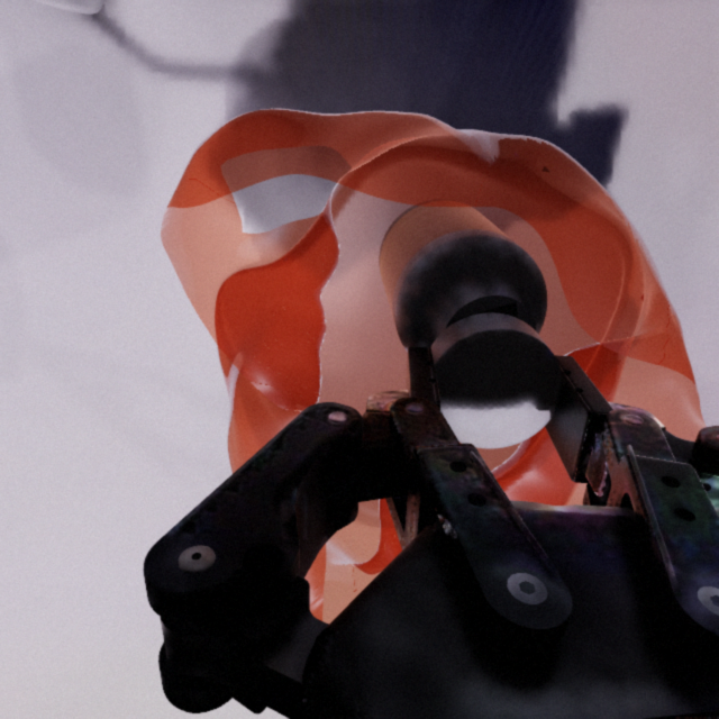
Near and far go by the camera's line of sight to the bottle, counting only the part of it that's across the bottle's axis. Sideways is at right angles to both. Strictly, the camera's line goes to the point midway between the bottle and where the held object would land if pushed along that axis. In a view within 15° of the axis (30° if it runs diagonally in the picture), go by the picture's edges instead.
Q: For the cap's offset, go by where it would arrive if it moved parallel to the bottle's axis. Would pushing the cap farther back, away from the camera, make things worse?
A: Yes

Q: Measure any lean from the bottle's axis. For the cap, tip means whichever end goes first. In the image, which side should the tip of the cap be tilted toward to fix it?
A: Left

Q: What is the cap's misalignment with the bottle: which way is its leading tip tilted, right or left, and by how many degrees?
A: Right, 3 degrees

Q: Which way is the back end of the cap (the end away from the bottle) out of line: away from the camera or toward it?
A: Toward it

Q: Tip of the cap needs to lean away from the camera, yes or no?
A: No

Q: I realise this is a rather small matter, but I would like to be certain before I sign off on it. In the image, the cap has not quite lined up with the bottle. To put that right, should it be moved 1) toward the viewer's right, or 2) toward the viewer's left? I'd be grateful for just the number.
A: 1

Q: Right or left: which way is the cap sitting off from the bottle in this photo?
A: left
